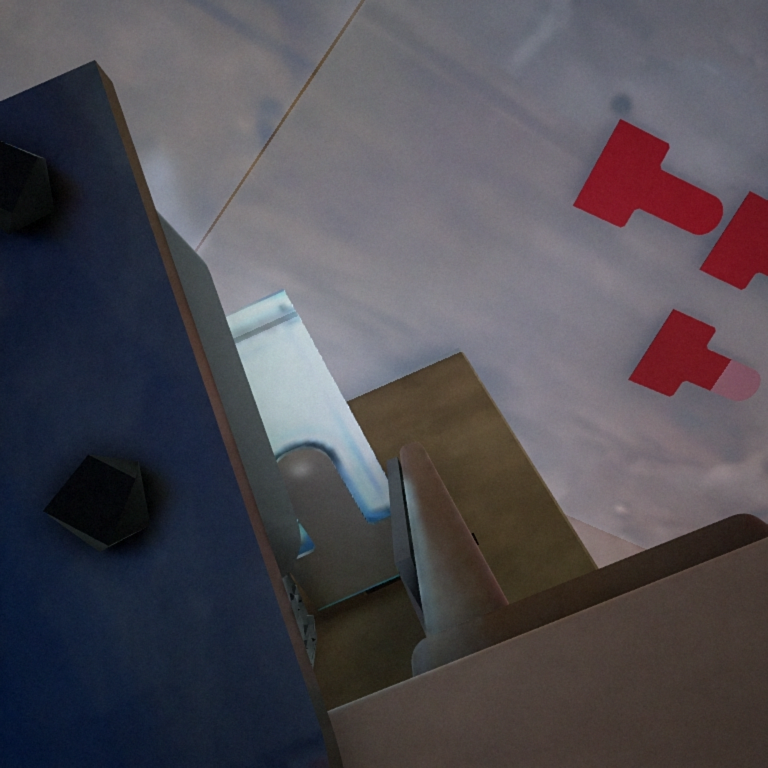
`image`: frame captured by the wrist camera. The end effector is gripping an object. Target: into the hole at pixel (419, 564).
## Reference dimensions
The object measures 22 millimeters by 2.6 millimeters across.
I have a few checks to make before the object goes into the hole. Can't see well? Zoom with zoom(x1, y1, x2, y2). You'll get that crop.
zoom(150, 200, 620, 670)
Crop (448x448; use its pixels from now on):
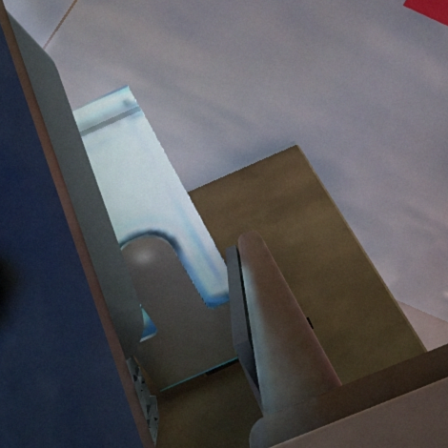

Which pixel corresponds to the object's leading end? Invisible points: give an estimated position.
x=214, y=365

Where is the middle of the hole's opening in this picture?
x=256, y=347

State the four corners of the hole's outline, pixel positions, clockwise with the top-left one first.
x=201, y=365, x=308, y=316, x=313, y=328, x=203, y=377

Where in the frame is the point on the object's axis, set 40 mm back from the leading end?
x=127, y=230

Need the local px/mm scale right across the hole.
5.2

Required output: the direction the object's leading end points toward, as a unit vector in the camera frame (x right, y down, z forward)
[0.33, 0.68, 0.65]

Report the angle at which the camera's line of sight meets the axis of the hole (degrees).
51°

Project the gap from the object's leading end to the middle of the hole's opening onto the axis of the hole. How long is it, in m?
0.003 m

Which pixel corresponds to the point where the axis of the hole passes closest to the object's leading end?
x=251, y=335

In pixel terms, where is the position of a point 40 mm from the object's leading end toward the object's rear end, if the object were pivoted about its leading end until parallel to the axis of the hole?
x=121, y=199

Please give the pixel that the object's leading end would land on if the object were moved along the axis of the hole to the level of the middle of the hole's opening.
x=220, y=376

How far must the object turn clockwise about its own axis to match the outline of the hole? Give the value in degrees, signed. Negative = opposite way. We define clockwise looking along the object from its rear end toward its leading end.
-1

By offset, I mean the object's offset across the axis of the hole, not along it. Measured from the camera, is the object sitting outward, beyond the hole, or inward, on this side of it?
Inward

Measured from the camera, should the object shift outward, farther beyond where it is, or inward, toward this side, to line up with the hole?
Outward

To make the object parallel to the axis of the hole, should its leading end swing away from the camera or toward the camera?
Toward

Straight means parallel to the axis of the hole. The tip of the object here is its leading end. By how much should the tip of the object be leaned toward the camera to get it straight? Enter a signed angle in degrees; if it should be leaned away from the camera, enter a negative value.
13°
